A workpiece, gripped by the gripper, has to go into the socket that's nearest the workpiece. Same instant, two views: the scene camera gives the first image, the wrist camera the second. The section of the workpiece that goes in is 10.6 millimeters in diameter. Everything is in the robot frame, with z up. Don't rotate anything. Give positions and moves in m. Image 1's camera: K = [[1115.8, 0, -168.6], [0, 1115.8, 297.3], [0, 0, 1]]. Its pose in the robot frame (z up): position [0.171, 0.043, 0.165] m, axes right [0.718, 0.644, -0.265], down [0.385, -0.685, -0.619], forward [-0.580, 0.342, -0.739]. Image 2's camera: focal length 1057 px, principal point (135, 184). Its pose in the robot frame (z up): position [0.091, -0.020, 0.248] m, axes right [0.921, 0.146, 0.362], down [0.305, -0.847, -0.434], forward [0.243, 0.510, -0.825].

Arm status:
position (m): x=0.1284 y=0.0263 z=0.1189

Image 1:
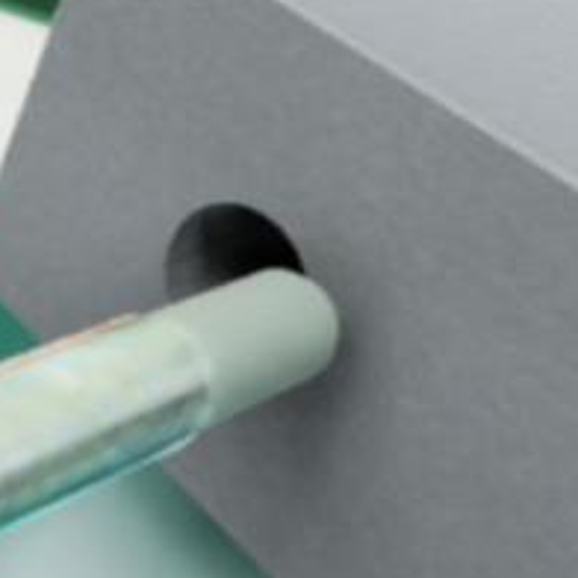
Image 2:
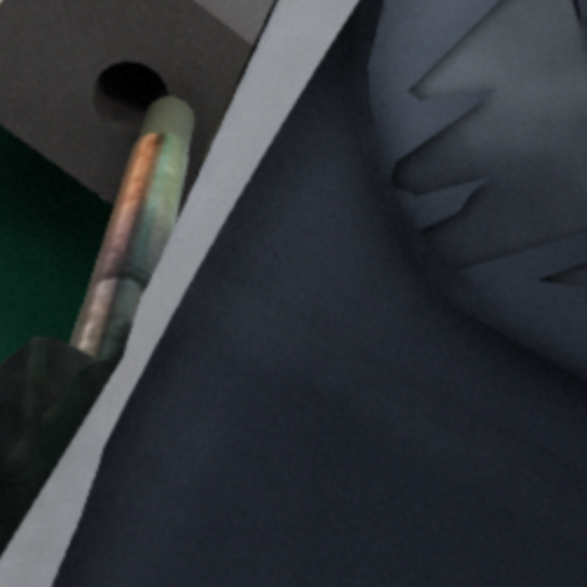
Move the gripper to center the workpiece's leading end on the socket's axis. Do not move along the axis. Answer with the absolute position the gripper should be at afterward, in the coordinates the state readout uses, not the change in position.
x=0.1199 y=0.0270 z=0.1166
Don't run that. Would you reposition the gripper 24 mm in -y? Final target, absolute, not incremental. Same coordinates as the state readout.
x=0.1284 y=0.0023 z=0.1189
